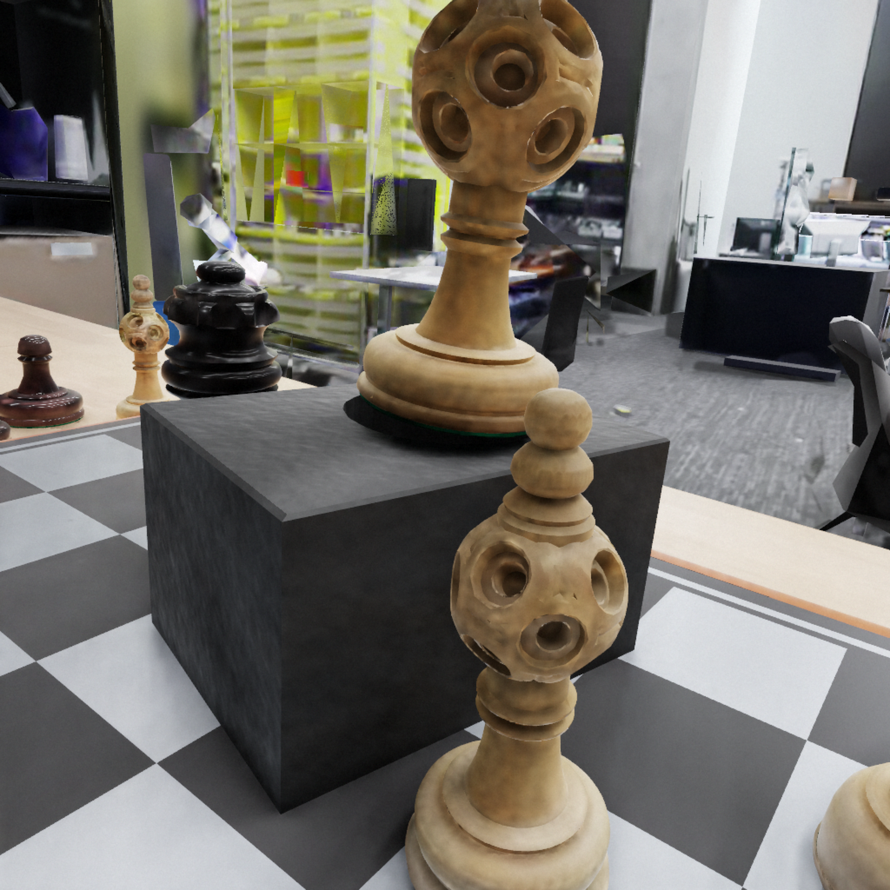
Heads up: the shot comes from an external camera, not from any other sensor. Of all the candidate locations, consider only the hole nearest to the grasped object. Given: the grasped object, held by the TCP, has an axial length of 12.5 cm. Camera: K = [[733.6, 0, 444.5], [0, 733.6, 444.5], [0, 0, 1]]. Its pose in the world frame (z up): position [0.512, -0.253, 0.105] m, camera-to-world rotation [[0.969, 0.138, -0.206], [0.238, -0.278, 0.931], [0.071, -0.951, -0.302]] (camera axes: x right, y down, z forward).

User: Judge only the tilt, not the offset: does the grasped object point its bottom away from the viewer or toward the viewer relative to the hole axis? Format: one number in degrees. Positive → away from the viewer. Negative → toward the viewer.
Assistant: 1.7
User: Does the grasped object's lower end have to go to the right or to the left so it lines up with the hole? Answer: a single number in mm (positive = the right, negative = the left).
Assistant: -1.7
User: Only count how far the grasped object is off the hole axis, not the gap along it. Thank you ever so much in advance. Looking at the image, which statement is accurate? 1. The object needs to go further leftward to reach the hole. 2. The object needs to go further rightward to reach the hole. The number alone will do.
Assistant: 1
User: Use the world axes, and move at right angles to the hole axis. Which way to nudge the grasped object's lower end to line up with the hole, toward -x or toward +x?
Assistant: -x
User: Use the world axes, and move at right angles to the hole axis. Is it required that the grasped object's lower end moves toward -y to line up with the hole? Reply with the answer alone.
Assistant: no
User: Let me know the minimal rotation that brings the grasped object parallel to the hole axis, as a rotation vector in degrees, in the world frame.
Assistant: [-1, -5, 0]
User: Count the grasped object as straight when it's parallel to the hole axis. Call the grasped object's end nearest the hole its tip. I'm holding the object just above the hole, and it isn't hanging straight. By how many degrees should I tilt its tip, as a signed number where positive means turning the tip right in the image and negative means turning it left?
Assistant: 4.5°
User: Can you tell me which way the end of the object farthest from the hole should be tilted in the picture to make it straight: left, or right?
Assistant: Left
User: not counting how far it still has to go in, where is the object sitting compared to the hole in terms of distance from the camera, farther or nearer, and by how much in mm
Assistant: nearer, 10.2 mm
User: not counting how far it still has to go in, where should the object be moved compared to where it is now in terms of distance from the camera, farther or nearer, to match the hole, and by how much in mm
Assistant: farther, 10.2 mm
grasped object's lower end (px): x=454, y=404
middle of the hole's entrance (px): x=445, y=412
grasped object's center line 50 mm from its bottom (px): x=501, y=112
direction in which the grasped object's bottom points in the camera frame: [-0.15, 0.93, 0.33]
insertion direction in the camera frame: [-0.07, 0.95, 0.30]
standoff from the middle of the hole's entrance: 4.5 mm
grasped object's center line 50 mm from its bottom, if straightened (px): x=477, y=110
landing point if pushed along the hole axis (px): x=453, y=427
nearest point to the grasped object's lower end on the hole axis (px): x=447, y=390
